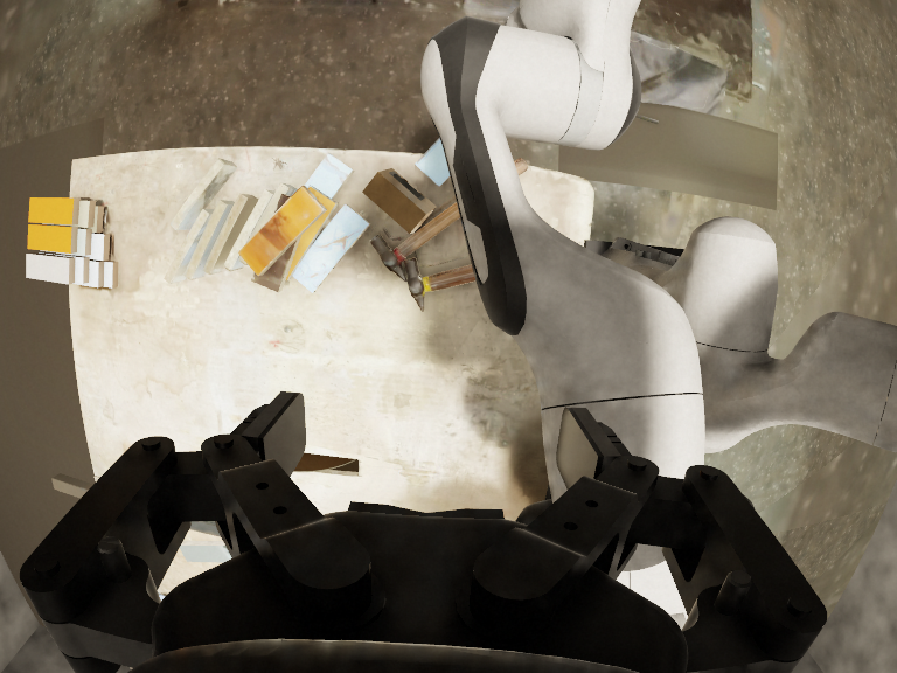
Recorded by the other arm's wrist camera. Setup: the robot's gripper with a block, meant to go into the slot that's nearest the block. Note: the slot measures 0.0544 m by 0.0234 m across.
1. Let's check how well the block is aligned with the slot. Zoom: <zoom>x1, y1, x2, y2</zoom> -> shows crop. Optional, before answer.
<zoom>350, 120, 470, 240</zoom>
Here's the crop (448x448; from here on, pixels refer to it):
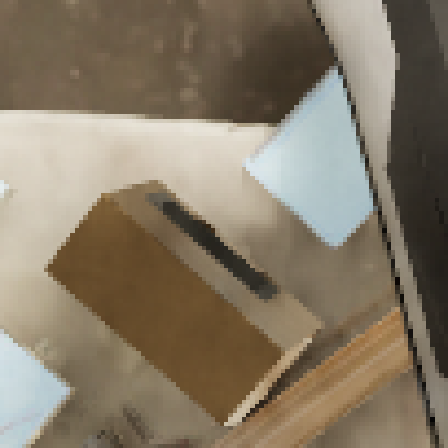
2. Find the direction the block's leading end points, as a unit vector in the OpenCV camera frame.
[-0.67, 0.59, 0.45]
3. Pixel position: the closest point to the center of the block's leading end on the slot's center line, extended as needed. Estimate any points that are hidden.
(263, 184)
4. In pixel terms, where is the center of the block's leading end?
(293, 204)
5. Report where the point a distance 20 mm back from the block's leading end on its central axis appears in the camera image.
(326, 169)
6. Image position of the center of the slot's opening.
(213, 244)
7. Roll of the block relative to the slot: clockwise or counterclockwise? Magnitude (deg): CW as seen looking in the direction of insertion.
counterclockwise, 1°
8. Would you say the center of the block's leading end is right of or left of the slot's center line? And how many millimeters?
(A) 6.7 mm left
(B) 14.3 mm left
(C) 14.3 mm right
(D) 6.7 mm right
C
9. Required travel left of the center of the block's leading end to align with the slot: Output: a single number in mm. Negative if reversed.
14.3
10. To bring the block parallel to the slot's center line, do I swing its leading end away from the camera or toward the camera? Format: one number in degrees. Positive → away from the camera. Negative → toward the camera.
-1
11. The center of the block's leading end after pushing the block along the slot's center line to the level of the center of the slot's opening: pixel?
(242, 263)
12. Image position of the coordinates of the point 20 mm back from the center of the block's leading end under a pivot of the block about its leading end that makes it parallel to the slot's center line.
(324, 167)
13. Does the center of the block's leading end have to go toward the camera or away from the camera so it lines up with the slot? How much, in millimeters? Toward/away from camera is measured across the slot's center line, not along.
Can't tell exactly from this view: probably between 28.0 mm toward and 2.0 mm toward. A closer look or another angle would help.
